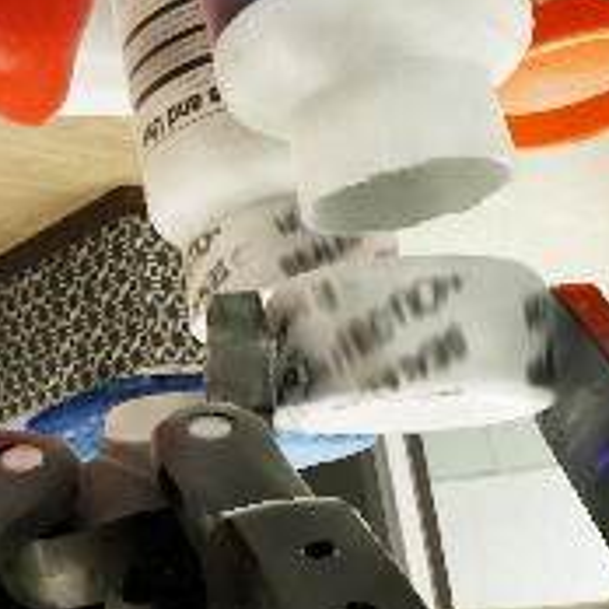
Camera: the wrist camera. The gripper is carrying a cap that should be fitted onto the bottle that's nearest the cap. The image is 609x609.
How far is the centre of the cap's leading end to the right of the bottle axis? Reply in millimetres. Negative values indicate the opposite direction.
-4

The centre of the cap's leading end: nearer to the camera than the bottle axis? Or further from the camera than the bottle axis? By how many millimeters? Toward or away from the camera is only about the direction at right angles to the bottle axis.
2 mm further

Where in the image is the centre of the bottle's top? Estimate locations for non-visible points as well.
x=411, y=198

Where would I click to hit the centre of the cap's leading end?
x=405, y=287

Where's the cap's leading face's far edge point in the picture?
x=412, y=315

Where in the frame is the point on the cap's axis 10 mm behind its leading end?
x=409, y=360

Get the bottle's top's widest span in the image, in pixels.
224

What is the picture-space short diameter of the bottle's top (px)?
63

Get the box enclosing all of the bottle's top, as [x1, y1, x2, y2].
[303, 154, 520, 236]

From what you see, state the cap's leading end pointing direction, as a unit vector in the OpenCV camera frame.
[-0.01, -0.93, 0.35]

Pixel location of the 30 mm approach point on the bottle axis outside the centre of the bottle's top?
x=459, y=412

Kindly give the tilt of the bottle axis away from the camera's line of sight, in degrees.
74

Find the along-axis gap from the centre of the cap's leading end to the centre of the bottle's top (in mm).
12

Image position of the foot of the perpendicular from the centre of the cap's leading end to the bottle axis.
x=430, y=278

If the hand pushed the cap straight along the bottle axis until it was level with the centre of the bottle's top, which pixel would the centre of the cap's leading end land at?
x=387, y=207

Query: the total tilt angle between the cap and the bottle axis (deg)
8
